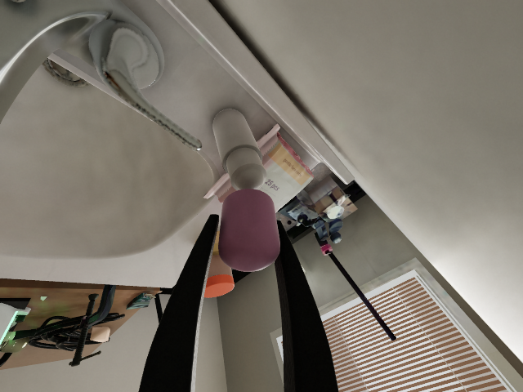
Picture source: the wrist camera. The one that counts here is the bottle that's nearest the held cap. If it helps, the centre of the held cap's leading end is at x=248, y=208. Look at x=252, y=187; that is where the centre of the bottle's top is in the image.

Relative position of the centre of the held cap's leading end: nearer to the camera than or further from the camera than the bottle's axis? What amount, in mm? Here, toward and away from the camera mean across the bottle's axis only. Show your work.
Leading end at x=248, y=208, bottle at x=252, y=187
Gap along the axis ≈ 19.8 mm
Pushed straight on, it lands at x=242, y=189
Its miss has a component of 1.4 px nearer to the camera
Scale that way ≈ 0.91 px/mm
Offset = 1.4 / 0.91 = 1.5 mm
Answer: 1.5 mm nearer
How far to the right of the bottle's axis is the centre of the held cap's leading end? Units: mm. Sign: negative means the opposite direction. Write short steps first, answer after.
Leading end at x=248, y=208, bottle at x=252, y=187
Gap along the axis ≈ 19.8 mm
Pushed straight on, it lands at x=242, y=189
Its miss has a component of 10.0 px to the left
Scale that way ≈ 1.28 px/mm
Offset = 10.0 / 1.28 = 7.8 mm
Answer: -7.8
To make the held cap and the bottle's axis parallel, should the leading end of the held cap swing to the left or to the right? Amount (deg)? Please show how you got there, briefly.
Leading end at x=248, y=208
30 mm back along its center line: x=249, y=244
If it were straight, that would be at x=259, y=244
The difference has a component of 9.2 px to the left
At about 1.67 px/mm, that's 9.2 / 1.67 = 5.5 mm
Its tail end leans asin(5.5 / 30) = 11° that way, so its leading end points to the right
Answer: 11° left
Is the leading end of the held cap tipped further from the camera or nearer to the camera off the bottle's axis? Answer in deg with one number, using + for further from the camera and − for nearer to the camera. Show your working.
Leading end at x=248, y=208
30 mm back along its center line: x=249, y=244
If it were straight, that would be at x=259, y=244
The difference has a component of 3.0 px nearer to the camera
At about 0.83 px/mm, that's 3.0 / 0.83 = 3.6 mm
Its tail end leans asin(3.6 / 30) = 7° that way, so its leading end points further from the camera
Answer: +7
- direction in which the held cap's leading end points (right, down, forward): [-0.07, -0.66, 0.75]
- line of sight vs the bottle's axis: 45°
